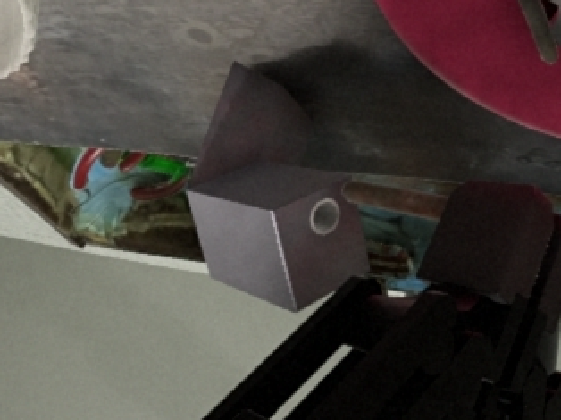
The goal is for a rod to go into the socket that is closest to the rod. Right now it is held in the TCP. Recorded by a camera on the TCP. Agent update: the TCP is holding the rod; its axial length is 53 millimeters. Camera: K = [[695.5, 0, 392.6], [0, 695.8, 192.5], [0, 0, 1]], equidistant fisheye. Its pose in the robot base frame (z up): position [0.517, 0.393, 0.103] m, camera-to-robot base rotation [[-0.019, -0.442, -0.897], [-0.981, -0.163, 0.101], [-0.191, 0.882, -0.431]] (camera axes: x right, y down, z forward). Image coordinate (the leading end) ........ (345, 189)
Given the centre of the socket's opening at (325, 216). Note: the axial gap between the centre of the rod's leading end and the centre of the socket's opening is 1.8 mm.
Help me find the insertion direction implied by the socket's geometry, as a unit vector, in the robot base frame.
[-0.56, 0.78, -0.27]

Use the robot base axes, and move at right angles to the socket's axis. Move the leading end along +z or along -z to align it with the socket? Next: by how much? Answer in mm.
+z, 7.0 mm

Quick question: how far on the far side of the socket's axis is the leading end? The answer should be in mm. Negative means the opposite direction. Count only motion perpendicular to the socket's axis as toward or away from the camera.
2.8

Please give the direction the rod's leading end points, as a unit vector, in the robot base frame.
[-0.57, 0.78, -0.27]

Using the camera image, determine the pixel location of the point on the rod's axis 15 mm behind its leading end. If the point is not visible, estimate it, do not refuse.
(393, 198)

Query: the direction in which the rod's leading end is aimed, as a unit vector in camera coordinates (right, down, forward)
[-0.70, -0.12, 0.70]

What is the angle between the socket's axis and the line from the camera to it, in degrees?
40°

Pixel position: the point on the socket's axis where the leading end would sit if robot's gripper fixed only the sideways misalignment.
(330, 217)

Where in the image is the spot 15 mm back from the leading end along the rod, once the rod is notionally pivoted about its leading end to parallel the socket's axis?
(393, 198)

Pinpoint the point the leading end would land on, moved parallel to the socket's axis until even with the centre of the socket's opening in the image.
(340, 188)
